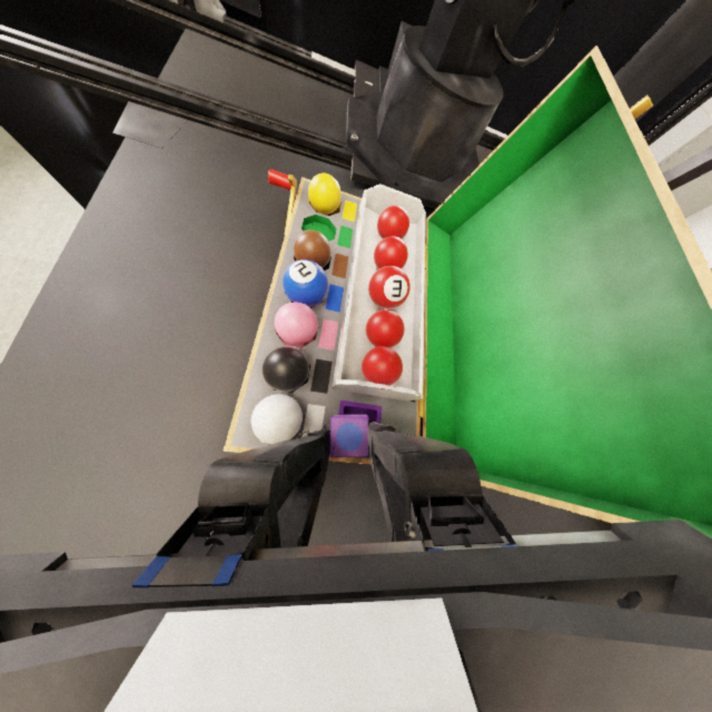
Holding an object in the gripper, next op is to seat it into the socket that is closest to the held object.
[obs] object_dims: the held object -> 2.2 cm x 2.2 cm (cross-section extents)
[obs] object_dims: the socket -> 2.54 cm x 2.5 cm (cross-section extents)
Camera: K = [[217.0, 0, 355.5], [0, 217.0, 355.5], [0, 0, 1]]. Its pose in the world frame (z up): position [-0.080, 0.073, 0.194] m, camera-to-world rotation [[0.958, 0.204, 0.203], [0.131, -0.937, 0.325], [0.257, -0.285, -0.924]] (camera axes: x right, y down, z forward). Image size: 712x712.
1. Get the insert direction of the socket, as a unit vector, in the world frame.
[0.00, 0.00, -1.00]
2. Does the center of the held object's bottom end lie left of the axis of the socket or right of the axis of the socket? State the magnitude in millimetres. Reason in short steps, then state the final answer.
Leading end at (350, 431), socket at (359, 425)
Gap along the axis ≈ 7.8 mm
Pushed straight in, it lands at (348, 431)
Its miss has a component of 10.9 px left
Scale that way ≈ 1.38 px/mm
Offset = 10.9 / 1.38 = 7.9 mm
=> 7.9 mm left
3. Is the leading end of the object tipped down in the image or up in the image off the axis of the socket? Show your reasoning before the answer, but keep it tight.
Leading end at (350, 431)
20 mm back along its center line: (349, 436)
If it were straight, that would be at (359, 433)
The difference has a component of 3.0 px down in the image
At about 1.85 px/mm, that's 3.0 / 1.85 = 1.6 mm
Its back end leans asin(1.6 / 20) = 5° that way, so its leading end points up in the image
=> up
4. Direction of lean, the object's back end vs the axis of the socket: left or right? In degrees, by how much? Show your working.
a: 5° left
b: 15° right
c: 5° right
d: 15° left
Leading end at (350, 431)
20 mm back along its center line: (349, 436)
If it were straight, that would be at (359, 433)
The difference has a component of 9.0 px left
At about 1.69 px/mm, that's 9.0 / 1.69 = 5.3 mm
Its back end leans asin(5.3 / 20) = 15° that way, so its leading end points right
=> d
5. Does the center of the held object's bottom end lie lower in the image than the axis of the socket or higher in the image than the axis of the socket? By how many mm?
3.6 mm lower
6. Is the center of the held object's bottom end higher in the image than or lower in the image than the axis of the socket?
lower
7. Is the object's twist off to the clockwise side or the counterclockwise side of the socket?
counterclockwise
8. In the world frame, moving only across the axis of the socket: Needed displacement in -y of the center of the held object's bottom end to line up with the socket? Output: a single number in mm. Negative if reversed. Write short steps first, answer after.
Move right ≈ 7.9 mm, along [0.99, 0.14, 0.00]
Move down in the image ≈ -3.6 mm, along [0.14, -0.99, 0.00]
y: 7.9 × 0.14 + -3.6 × -0.99 = 4.7 mm
=> -4.7
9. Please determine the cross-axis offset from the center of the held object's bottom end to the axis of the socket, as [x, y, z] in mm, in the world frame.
[7.4, 4.6, 0.0]
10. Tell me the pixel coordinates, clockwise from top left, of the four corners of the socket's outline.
(344, 405), (377, 410), (374, 447), (339, 442)
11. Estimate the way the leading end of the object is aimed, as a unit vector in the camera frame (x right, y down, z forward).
[0.01, 0.22, 0.98]
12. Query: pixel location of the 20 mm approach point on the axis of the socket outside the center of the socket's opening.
(367, 426)
